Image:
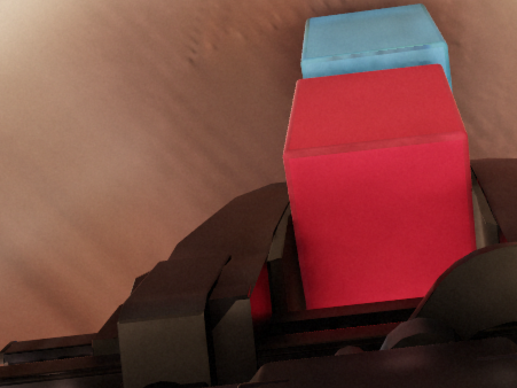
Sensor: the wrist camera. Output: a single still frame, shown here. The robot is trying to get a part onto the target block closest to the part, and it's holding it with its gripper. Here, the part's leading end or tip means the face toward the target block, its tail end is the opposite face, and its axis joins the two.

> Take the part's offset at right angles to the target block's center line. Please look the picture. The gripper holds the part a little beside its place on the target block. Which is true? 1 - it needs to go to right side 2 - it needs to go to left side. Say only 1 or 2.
1
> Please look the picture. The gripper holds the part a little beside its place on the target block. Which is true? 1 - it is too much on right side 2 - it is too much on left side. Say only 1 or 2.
2
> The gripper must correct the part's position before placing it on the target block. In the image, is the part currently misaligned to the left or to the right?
To the left
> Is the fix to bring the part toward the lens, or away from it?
Toward the lens, 3.5 mm.
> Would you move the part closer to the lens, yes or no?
Yes
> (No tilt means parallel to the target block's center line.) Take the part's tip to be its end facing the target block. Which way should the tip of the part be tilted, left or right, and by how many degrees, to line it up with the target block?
Left, 2 degrees
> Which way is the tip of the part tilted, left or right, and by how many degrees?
Right, 2 degrees
